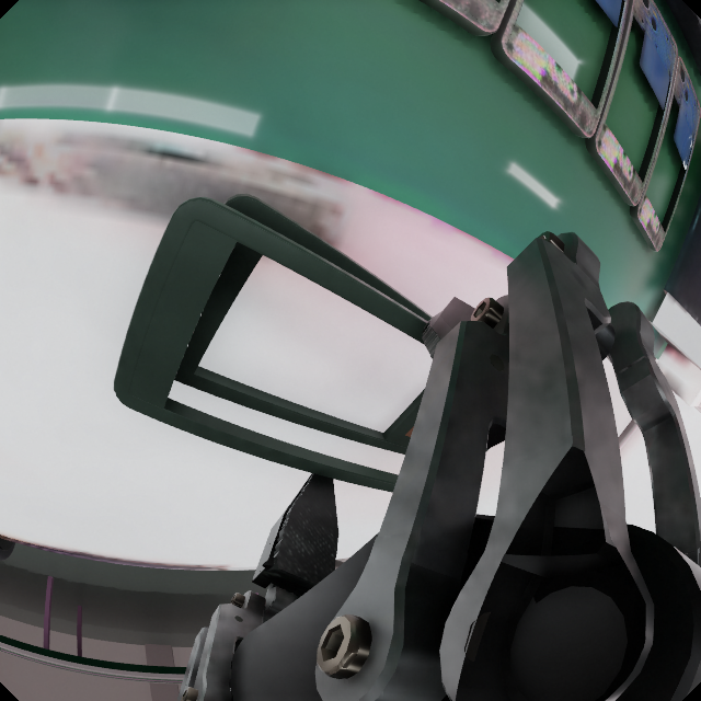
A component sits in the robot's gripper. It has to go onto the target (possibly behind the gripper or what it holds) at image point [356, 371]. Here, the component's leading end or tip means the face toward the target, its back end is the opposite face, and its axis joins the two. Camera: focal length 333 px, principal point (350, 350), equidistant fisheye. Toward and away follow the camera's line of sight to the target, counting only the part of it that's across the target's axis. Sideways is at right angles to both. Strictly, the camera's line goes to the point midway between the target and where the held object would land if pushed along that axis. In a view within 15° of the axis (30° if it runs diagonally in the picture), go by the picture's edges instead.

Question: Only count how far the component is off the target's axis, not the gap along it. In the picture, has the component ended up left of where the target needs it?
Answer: Yes
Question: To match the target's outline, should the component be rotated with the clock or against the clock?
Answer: with
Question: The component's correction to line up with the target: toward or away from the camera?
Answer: Away
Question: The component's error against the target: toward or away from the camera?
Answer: Toward
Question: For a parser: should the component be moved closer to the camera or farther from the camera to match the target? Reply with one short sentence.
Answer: It should be moved farther from the camera.
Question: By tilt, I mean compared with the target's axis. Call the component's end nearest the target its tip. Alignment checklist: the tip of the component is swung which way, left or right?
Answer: right
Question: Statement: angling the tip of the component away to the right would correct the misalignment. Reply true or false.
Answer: false
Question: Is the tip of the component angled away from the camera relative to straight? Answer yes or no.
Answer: yes
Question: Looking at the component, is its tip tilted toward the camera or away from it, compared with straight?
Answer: away
